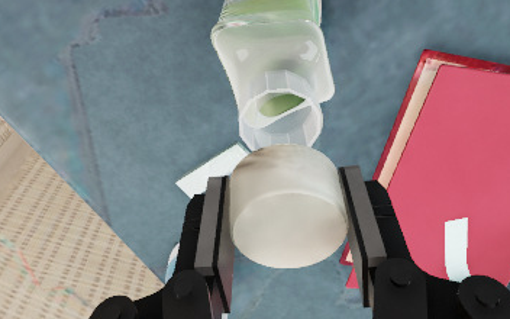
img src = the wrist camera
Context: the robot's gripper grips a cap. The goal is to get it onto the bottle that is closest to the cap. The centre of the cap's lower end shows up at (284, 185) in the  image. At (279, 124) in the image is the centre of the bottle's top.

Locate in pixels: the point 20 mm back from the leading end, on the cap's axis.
(289, 233)
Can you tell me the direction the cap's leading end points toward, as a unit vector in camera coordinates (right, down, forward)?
[0.00, -0.50, 0.86]
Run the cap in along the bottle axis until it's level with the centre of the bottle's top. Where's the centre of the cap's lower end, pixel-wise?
(279, 145)
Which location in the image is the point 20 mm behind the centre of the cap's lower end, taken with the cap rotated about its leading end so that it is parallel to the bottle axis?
(288, 227)
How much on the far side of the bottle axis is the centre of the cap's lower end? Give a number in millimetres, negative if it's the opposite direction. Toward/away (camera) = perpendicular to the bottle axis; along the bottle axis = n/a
9.5
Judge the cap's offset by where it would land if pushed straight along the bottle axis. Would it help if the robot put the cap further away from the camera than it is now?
No
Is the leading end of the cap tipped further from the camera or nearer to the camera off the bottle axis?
Nearer
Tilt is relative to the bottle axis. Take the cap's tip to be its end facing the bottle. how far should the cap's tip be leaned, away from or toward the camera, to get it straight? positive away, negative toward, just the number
+7°
